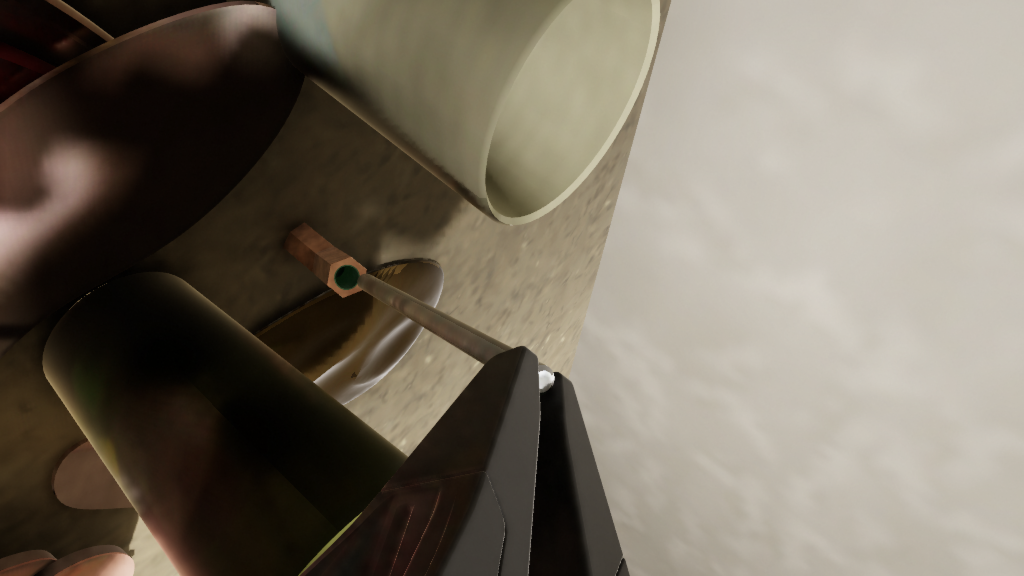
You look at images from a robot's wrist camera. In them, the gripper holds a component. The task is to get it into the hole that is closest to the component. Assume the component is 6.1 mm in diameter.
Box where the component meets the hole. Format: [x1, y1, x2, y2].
[310, 240, 410, 340]
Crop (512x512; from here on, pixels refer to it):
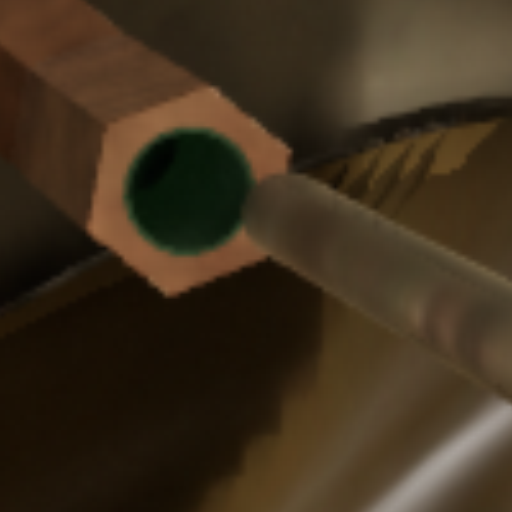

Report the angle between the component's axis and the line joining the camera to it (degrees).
16

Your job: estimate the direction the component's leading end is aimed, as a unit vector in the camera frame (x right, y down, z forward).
[-0.44, -0.15, 0.89]

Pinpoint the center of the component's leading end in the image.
(281, 212)

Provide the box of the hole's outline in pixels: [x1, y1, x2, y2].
[130, 132, 248, 249]

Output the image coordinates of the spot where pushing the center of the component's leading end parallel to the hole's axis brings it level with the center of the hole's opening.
(239, 183)

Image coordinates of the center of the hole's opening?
(189, 191)

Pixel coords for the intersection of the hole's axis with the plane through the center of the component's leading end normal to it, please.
(229, 220)

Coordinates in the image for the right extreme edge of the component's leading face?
(323, 208)

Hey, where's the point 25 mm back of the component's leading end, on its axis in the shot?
(375, 265)

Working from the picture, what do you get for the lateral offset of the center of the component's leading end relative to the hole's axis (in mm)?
4
